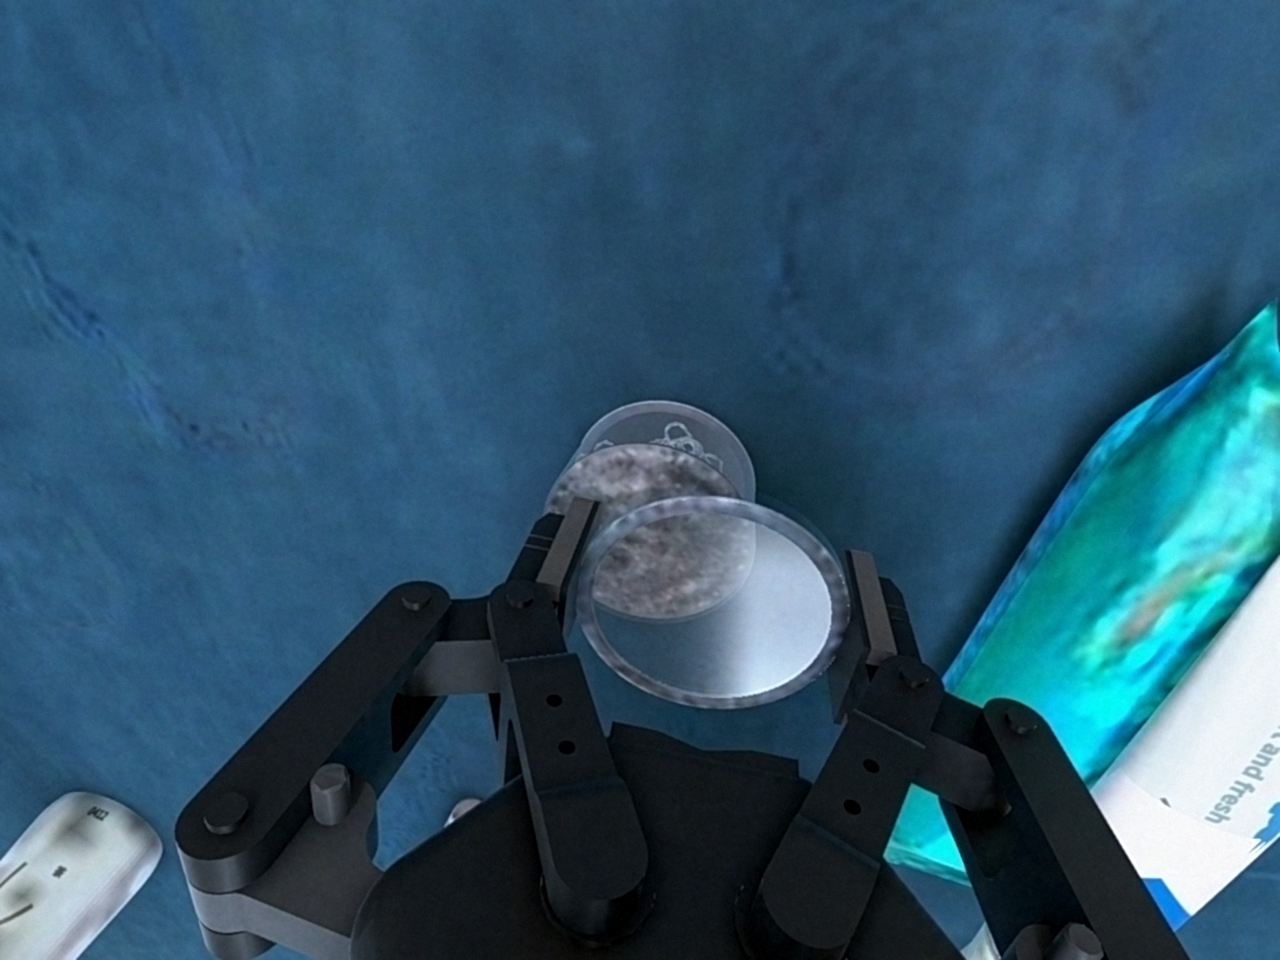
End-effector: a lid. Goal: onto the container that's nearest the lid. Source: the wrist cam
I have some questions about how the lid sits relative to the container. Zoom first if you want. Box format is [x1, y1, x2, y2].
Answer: [340, 190, 1080, 930]
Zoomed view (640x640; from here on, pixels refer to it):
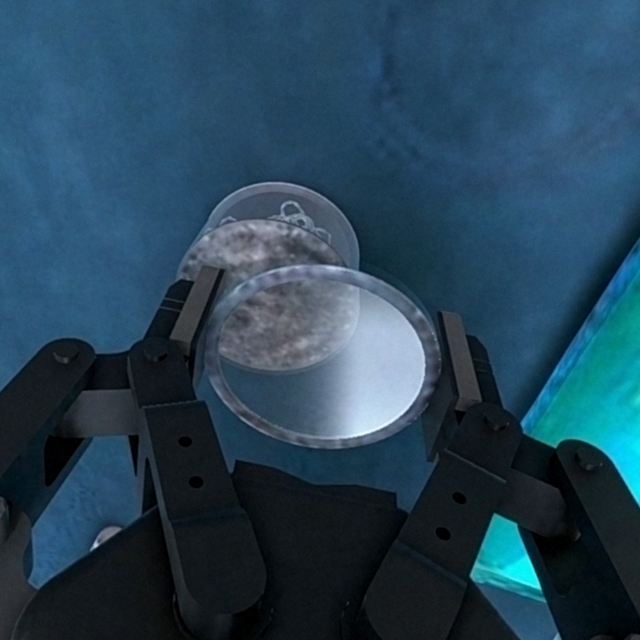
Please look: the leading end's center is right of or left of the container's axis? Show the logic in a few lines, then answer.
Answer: Leading end at (320, 350), container at (266, 300)
Gap along the axis ≈ 30.2 mm
Pushed straight on, it lands at (329, 288)
Its miss has a component of 59.3 px right
Scale that way ≈ 3.25 px/mm
Offset = 59.3 / 3.25 = 18.2 mm
Answer: right
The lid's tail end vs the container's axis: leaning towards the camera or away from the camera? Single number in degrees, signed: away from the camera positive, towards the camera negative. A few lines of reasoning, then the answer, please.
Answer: Leading end at (320, 350)
10 mm back along its center line: (317, 376)
If it were straight, that would be at (316, 375)
The difference has a component of 0.4 px away from the camera
At about 3.05 px/mm, that's 0.4 / 3.05 = 0.1 mm
Its tail end leans asin(0.1 / 10) = 1° that way, so its leading end points towards the camera
Answer: 1
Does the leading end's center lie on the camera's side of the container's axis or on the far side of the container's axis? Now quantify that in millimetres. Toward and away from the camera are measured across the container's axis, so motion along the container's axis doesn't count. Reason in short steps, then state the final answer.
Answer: Leading end at (320, 350), container at (266, 300)
Gap along the axis ≈ 30.2 mm
Pushed straight on, it lands at (329, 288)
Its miss has a component of 25.9 px towards the camera
Scale that way ≈ 2.67 px/mm
Offset = 25.9 / 2.67 = 9.7 mm
Answer: 9.7 mm to the camera's side
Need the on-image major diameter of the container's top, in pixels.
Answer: 187
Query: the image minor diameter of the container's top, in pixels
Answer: 151
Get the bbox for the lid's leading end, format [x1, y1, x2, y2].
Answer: [209, 253, 437, 431]
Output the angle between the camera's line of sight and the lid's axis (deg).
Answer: 40
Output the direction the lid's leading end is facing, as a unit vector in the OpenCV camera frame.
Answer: [0.15, -0.51, 0.84]
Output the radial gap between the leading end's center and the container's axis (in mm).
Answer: 20.7
